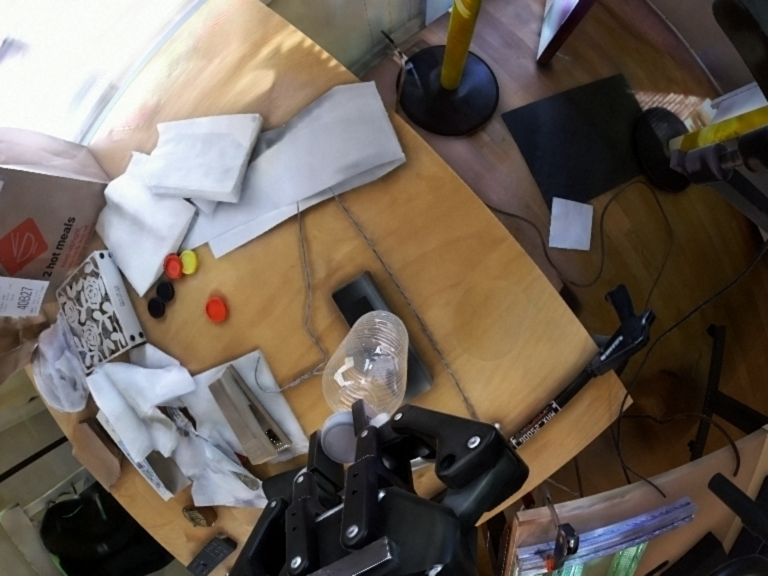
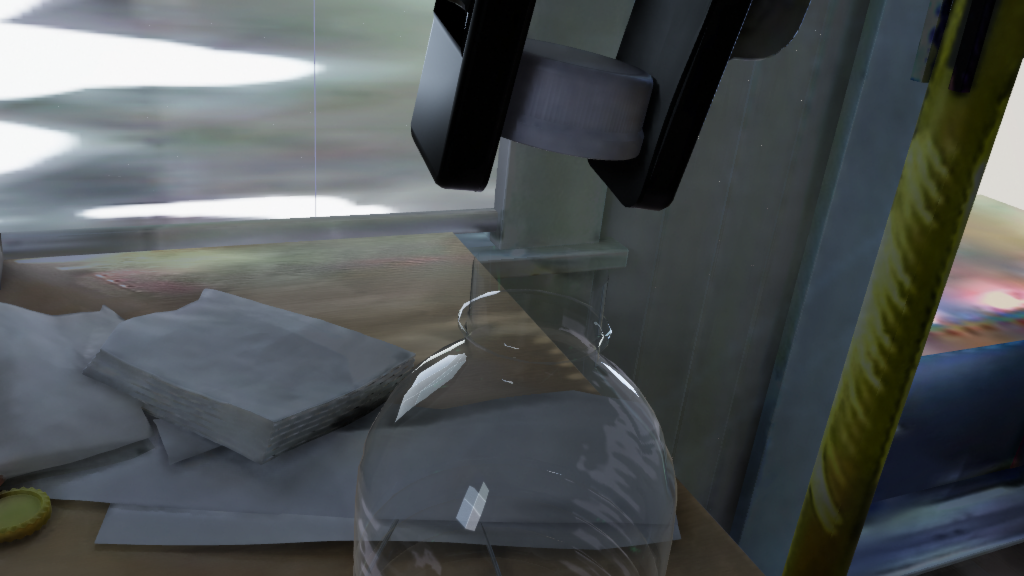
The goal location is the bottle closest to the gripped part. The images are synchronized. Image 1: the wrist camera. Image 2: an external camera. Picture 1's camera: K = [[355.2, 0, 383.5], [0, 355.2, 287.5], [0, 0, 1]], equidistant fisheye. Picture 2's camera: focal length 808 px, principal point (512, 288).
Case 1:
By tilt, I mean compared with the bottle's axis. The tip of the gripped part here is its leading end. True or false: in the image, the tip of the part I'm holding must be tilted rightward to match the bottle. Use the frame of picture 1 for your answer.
True
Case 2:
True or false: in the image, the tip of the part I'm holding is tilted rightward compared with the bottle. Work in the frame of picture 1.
False
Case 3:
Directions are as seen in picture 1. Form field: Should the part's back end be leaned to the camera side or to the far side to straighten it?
The back end should be leaned 6° to the far side.
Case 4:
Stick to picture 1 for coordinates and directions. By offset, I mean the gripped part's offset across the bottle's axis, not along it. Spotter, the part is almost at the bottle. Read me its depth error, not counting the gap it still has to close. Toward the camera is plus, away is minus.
-2.1 mm
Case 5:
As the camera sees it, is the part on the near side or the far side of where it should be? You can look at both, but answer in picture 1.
the far side
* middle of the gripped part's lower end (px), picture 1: (347, 433)
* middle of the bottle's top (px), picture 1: (356, 404)
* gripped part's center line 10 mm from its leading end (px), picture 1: (346, 441)
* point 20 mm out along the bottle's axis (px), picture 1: (351, 418)
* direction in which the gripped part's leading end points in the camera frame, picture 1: [-0.04, -0.05, 1.00]
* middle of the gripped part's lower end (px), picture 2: (552, 132)
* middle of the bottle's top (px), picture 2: (535, 317)
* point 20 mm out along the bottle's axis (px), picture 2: (547, 211)
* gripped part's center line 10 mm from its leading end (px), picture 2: (567, 68)
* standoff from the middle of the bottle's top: 33.9 mm
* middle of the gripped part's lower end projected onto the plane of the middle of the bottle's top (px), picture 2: (530, 322)
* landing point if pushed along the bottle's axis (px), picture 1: (356, 407)
